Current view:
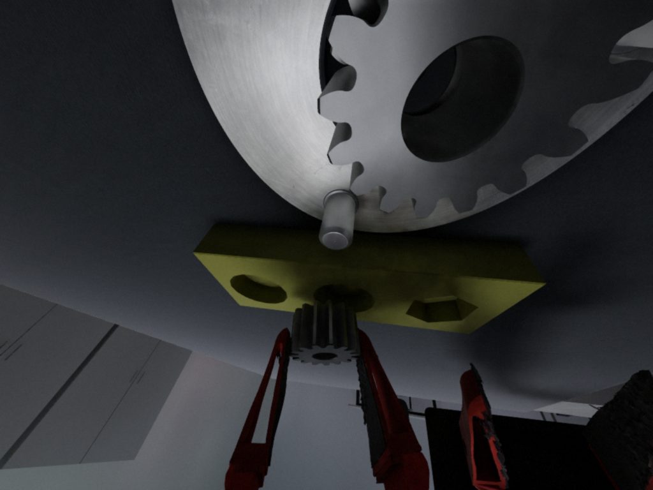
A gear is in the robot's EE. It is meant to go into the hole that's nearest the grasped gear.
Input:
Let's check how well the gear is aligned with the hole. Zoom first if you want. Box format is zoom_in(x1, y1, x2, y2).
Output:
zoom_in(270, 240, 430, 400)
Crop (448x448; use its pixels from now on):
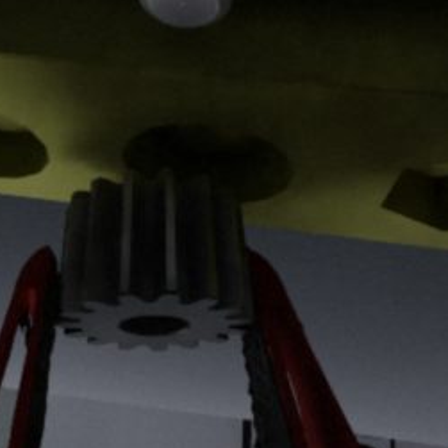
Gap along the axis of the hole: 0.0110 m
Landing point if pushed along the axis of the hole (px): (160, 168)
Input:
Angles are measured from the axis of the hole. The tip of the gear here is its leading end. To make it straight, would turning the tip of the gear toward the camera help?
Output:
Yes
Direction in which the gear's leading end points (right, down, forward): [-0.01, -0.72, 0.70]
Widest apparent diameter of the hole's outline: 172 px
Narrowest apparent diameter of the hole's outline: 77 px
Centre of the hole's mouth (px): (206, 168)
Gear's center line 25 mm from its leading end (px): (154, 323)
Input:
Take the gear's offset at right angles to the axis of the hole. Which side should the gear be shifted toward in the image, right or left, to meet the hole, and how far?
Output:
Right, 11.5 mm
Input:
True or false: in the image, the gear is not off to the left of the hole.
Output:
False
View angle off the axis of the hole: 64.3°
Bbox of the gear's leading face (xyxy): [68, 167, 240, 244]
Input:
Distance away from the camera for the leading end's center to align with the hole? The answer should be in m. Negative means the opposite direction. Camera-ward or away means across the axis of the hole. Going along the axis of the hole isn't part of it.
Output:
-0.0039
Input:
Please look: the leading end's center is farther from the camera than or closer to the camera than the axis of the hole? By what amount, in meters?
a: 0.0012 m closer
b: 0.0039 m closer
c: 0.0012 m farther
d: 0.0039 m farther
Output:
d
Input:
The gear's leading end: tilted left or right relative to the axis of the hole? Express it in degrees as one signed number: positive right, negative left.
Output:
-8.6
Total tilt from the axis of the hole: 9.2°
